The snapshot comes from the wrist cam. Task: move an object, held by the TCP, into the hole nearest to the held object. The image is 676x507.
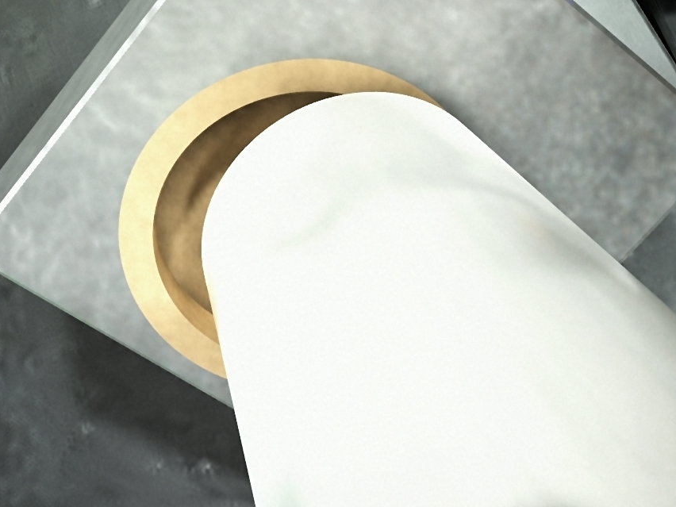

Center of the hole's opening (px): (309, 235)
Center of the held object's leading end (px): (350, 226)
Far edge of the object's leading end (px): (371, 342)
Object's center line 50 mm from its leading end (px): (431, 363)
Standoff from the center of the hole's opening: 7 mm
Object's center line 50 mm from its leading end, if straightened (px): (382, 352)
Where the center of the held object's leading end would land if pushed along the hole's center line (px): (347, 212)

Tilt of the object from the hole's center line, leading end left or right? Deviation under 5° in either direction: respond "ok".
Left

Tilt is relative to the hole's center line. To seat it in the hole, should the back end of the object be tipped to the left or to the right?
left

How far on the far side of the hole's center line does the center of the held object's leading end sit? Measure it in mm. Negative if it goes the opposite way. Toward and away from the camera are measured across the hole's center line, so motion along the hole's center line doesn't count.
-4

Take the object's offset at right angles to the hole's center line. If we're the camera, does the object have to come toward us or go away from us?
away from us

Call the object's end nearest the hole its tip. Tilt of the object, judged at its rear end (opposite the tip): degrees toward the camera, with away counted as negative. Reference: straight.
-6°

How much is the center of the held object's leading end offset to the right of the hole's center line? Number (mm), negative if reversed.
9

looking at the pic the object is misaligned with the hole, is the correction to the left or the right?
to the left
